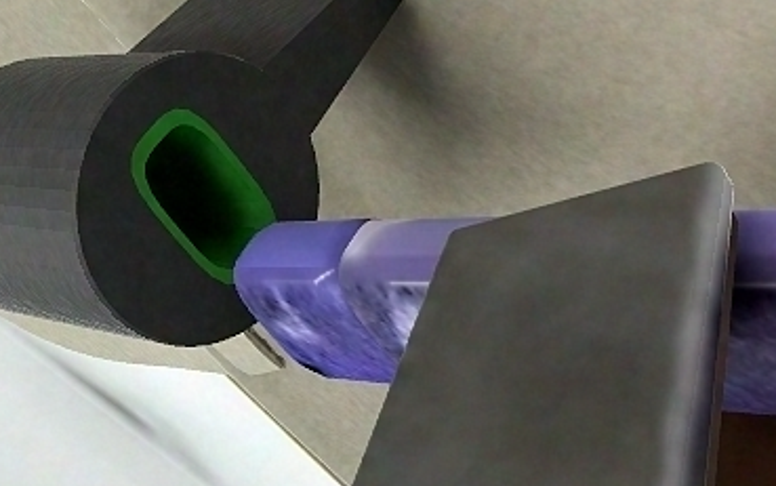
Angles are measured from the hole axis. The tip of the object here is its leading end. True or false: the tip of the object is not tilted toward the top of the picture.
True

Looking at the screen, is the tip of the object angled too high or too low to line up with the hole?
Too low

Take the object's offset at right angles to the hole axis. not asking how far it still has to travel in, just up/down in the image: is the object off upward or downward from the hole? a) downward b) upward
a

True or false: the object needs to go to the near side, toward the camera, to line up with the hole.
False

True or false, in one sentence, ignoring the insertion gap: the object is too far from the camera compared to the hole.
False, it is not too far from the camera.

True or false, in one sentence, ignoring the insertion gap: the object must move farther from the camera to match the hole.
True, it must move farther from the camera.
